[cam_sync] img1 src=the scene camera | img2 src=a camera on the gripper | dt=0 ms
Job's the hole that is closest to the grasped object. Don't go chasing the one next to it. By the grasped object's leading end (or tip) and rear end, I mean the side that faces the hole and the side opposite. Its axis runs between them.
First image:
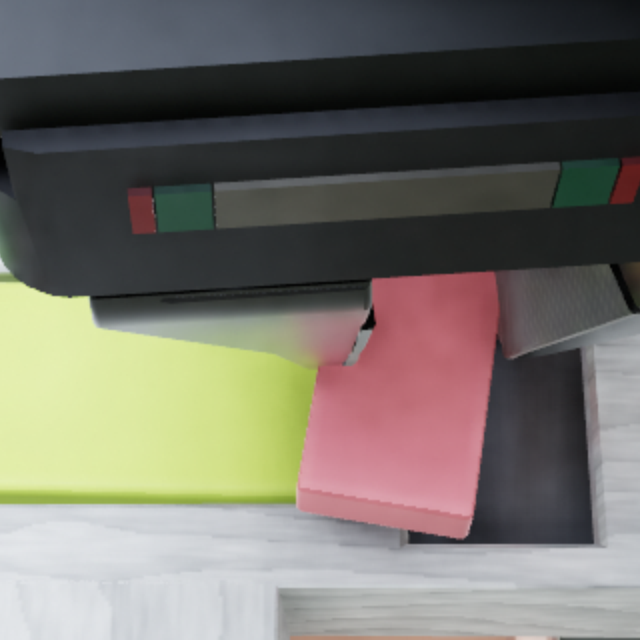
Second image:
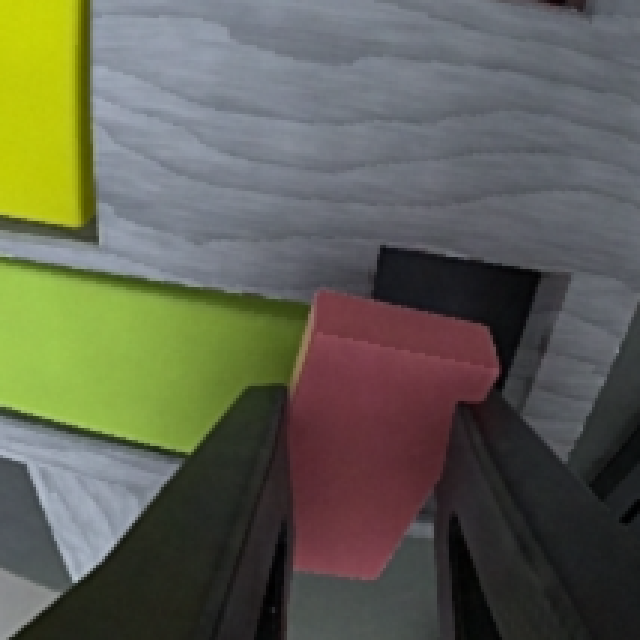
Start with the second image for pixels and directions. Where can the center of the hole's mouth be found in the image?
(434, 413)
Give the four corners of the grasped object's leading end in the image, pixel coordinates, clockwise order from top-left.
(317, 284), (490, 323), (375, 540), (251, 520)
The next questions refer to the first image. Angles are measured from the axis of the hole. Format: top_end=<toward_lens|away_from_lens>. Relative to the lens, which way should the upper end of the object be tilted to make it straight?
top_end=away_from_lens
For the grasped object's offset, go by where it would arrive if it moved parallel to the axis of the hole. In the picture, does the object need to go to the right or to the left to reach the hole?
It needs to go to the right.
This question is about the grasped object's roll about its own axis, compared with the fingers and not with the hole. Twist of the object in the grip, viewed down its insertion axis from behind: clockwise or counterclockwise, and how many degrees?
Clockwise 14°
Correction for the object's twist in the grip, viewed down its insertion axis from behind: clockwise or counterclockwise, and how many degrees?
Counterclockwise 14°
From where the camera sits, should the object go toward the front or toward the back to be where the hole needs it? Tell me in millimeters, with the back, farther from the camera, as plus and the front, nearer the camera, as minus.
+1.7 mm
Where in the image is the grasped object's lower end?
(407, 352)
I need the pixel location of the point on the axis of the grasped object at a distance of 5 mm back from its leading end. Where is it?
(410, 333)
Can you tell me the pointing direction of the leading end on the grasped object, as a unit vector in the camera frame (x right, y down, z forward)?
[0.03, 0.48, 0.87]
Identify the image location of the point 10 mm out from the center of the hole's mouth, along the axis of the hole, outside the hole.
(497, 319)
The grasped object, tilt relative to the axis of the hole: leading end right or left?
left
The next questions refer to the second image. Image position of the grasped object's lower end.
(352, 440)
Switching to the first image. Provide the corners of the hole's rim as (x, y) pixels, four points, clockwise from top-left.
(399, 197), (579, 192), (604, 544), (403, 544)
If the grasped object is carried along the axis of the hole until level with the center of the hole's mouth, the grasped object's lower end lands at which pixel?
(408, 373)
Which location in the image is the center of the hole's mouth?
(495, 360)
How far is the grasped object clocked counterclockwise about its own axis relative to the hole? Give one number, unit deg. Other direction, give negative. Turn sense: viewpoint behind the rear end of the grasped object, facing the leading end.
-8
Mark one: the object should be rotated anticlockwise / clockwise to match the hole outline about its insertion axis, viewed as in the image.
anticlockwise
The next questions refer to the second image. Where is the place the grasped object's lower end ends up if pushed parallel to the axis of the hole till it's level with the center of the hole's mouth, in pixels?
(355, 412)
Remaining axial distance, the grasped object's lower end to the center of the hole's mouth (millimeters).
5.3 mm
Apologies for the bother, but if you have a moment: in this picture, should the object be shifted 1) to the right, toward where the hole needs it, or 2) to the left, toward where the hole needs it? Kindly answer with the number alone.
1
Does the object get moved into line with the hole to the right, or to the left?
right
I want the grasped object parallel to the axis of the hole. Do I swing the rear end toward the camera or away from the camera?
toward
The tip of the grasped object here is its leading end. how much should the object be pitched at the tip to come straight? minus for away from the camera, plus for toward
-3°
